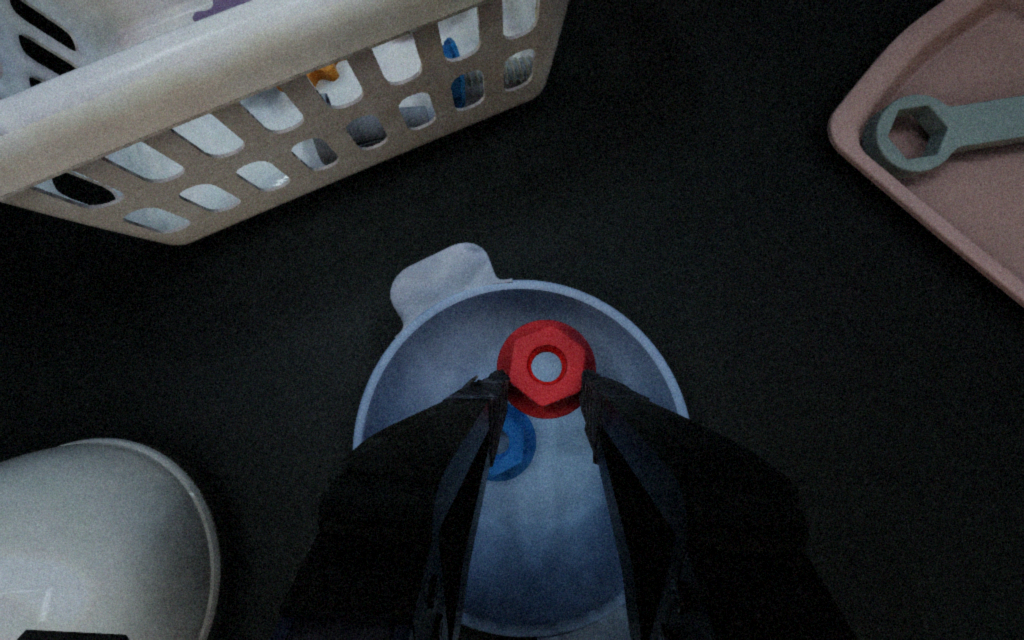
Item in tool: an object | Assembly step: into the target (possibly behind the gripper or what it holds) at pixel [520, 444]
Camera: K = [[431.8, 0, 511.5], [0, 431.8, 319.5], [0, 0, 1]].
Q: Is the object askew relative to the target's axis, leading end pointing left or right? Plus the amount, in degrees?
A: Right, 1°

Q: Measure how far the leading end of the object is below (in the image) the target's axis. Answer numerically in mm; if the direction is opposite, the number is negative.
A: -26.5

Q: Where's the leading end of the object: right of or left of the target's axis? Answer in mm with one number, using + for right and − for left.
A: 9.2

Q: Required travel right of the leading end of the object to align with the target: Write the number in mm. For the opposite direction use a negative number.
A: -9.2
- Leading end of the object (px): (545, 368)
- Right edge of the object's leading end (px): (595, 368)
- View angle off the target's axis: 5°
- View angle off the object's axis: 6°

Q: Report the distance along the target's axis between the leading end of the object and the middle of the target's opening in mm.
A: Unclear when looking along the axis: roughly 0 to 5 mm. A look from the side would settle it.
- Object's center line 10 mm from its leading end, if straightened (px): (547, 366)
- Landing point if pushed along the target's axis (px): (545, 368)
